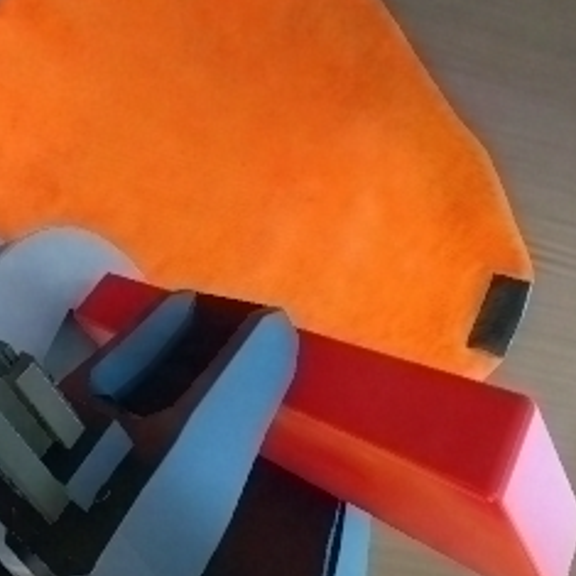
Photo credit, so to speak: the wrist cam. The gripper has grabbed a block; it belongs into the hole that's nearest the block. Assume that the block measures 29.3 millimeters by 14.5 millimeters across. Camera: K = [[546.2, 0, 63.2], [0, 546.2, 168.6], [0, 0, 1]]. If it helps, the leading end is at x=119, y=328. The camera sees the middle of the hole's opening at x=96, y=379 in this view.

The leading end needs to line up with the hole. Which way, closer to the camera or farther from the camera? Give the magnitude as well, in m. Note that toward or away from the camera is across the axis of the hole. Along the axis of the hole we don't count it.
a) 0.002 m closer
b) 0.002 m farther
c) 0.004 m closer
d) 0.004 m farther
c
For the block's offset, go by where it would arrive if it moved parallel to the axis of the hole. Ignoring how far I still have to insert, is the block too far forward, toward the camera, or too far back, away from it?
It's too far back.
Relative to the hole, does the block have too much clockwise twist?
No.
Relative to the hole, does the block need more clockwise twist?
Yes.
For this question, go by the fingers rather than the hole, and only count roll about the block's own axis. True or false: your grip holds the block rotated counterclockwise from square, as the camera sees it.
True
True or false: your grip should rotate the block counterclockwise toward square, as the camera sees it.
False
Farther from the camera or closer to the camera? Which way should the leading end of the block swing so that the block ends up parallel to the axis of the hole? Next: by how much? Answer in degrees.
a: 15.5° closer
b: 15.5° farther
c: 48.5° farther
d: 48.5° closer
a
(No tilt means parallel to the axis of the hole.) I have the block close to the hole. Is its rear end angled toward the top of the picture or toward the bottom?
Bottom
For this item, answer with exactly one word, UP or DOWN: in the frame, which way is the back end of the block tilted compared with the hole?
DOWN
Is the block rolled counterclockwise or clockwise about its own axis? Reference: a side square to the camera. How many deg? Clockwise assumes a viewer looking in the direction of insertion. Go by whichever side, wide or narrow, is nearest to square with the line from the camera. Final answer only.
21.6° clockwise
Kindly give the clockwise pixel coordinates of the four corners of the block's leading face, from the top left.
x=105, y=269, x=162, y=341, x=131, y=385, x=69, y=313
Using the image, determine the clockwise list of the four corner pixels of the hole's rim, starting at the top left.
x=70, y=305, x=144, y=392, x=124, y=456, x=41, y=364
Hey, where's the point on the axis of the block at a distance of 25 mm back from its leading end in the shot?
x=189, y=358
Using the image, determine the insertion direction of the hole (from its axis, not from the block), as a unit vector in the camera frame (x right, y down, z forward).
[-0.70, 0.37, 0.61]
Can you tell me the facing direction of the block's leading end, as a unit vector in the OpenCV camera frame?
[-0.53, -0.02, 0.85]
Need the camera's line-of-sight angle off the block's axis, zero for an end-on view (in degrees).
41.2
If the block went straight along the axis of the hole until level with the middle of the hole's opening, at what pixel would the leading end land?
x=97, y=333
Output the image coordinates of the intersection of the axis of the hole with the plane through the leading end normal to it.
x=118, y=375
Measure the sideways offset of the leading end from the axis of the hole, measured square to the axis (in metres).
0.012
